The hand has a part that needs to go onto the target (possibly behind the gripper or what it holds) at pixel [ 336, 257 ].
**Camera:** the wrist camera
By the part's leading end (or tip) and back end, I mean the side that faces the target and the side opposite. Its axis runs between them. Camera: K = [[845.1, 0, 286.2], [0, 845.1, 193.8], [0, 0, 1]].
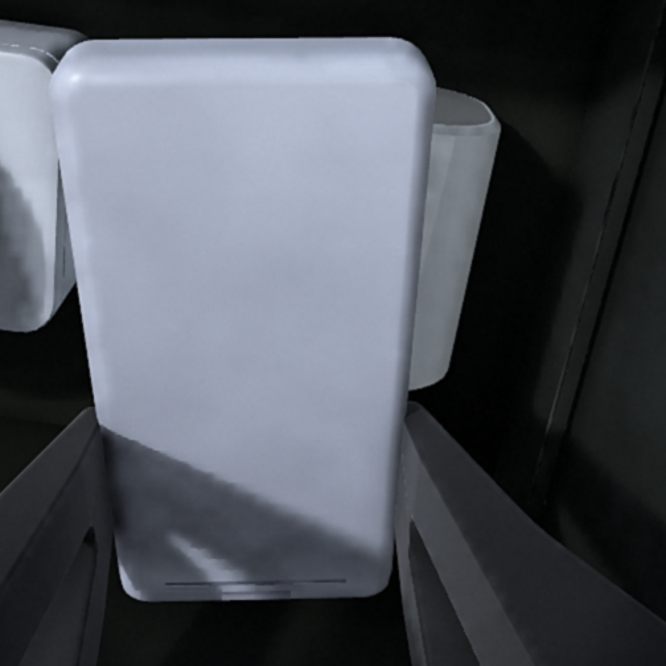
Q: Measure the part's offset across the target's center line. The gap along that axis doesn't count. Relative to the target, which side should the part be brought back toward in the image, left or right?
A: Right
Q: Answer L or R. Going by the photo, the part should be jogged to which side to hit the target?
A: R
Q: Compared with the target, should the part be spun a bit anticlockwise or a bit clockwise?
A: clockwise
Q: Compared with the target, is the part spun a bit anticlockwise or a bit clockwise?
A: anticlockwise
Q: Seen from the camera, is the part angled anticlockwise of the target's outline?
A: Yes
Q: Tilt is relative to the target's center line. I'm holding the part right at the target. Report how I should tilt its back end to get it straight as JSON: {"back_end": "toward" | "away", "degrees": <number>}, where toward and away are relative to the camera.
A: {"back_end": "toward", "degrees": 9}
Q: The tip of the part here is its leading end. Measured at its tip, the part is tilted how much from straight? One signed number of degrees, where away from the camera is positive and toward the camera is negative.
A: -9°
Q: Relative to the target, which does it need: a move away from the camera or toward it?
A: toward
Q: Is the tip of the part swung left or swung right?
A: It's swung left.
